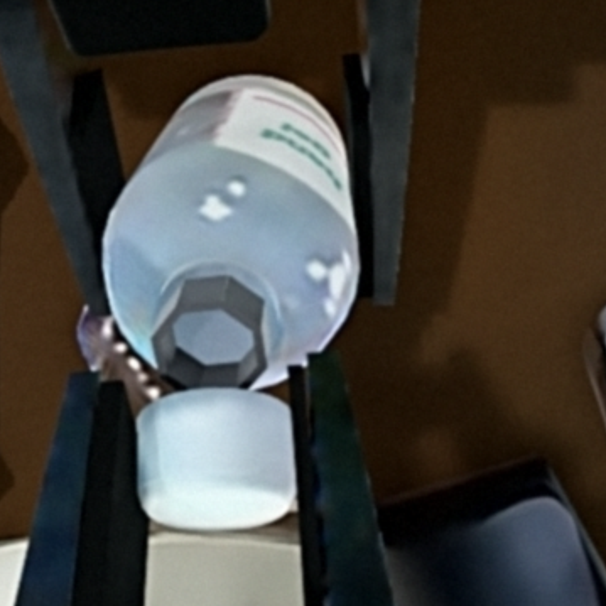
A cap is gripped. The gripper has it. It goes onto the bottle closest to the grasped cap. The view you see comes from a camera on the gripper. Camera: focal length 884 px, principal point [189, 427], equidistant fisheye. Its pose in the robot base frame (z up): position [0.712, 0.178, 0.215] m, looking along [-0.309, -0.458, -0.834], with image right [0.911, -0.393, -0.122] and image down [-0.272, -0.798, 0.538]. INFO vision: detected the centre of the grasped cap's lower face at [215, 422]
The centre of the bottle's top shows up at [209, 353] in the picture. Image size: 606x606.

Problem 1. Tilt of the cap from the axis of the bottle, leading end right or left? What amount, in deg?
Left, 12°

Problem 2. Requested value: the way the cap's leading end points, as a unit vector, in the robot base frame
[0.11, 0.55, -0.83]

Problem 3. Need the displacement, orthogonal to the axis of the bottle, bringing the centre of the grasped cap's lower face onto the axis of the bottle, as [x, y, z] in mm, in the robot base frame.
[1.3, 7.2, 0.0]

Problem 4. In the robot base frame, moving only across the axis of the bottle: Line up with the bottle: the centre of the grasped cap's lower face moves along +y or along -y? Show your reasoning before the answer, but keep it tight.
Move right ≈ -2.7 mm, along [0.85, -0.53, 0.00]
Move farther from the camera ≈ -6.8 mm, along [-0.53, -0.85, 0.00]
y: -2.7 × -0.53 + -6.8 × -0.85 = 7.2 mm
Answer: +y

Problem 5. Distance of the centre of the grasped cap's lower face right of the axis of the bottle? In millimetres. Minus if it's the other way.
+2.7

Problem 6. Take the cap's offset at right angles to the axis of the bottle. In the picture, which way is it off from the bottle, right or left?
right

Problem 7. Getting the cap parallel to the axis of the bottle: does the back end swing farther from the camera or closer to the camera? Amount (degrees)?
Closer, 33°

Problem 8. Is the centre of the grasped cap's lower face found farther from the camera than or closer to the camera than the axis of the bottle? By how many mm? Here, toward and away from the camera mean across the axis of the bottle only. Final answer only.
Farther, 6.8 mm

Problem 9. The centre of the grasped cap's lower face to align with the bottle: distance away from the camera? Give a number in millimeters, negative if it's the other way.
-6.8

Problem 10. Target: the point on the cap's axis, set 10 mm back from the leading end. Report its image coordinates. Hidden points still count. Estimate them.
[217, 489]

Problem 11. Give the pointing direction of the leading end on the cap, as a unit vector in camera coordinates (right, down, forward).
[-0.01, -0.92, 0.40]

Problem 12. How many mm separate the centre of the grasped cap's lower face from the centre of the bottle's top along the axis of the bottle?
6.9 mm
